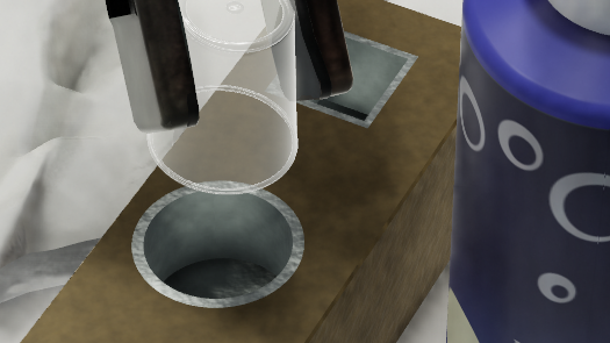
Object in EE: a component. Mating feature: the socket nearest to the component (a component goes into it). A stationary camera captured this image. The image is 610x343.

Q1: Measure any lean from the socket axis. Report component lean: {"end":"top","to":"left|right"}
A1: {"end":"top","to":"right"}
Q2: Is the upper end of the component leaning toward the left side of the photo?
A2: No
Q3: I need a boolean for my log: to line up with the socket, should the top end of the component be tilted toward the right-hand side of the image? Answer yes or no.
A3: no
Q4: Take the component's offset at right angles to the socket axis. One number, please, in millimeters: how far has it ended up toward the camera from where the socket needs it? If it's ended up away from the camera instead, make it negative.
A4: +2 mm
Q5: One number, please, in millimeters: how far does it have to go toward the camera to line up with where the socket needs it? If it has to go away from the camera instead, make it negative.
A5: -2 mm
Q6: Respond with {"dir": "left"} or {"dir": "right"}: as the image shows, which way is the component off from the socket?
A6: {"dir": "right"}
